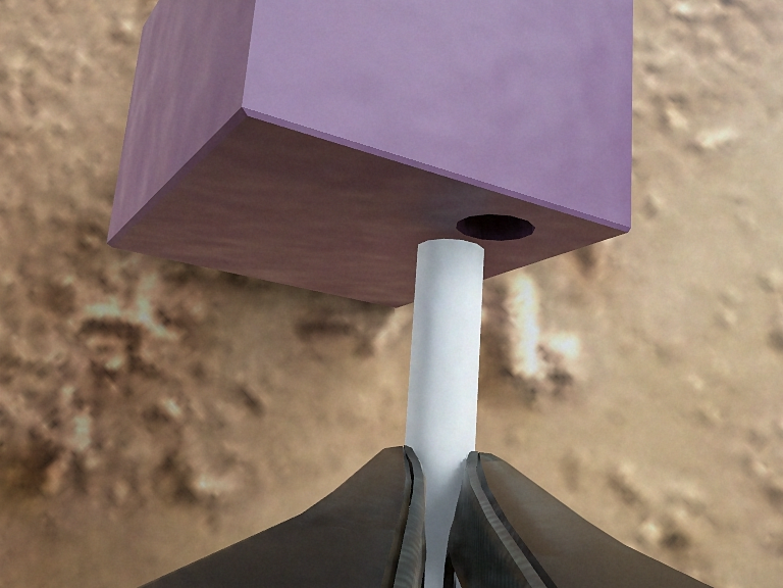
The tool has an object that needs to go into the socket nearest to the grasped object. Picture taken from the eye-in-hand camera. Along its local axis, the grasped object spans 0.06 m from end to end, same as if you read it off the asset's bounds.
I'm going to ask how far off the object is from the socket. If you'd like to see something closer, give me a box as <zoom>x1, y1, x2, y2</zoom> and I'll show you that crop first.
<zoom>240, 90, 620, 470</zoom>
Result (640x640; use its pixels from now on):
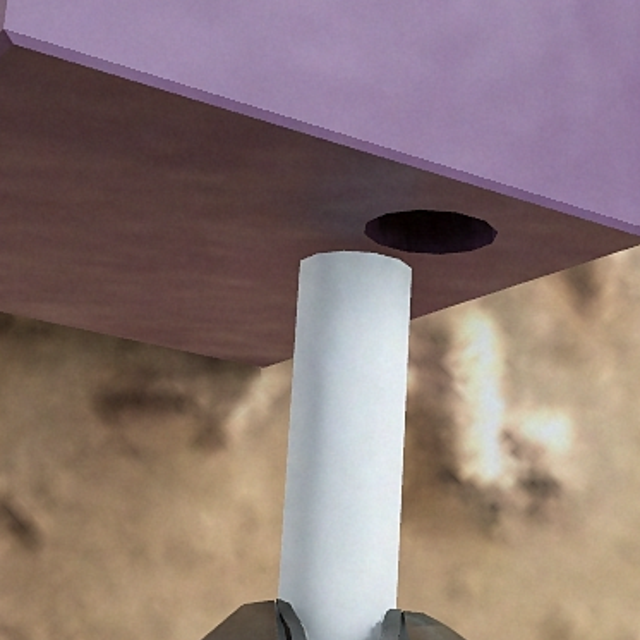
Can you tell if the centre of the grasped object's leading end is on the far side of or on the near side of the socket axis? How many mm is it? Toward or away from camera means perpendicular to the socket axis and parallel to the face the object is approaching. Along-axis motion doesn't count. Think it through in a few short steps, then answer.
Leading end at (355, 269), socket at (430, 232)
Gap along the axis ≈ 2.8 mm
Pushed straight in, it lands at (357, 231)
Its miss has a component of 1.7 px to the far side
Scale that way ≈ 4.69 px/mm
Offset = 1.7 / 4.69 = 0.4 mm
Answer: 0.4 mm to the far side
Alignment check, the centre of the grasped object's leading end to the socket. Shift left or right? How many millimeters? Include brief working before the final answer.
Leading end at (355, 269), socket at (430, 232)
Gap along the axis ≈ 2.8 mm
Pushed straight in, it lands at (357, 231)
Its miss has a component of 72.6 px left
Scale that way ≈ 14.25 px/mm
Offset = 72.6 / 14.25 = 5.1 mm
Answer: 5.1 mm right
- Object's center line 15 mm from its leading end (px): (343, 480)
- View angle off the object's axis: 72 degrees
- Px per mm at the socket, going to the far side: 4.7
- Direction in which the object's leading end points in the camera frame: [0.07, -0.97, 0.25]
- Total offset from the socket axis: 5.1 mm
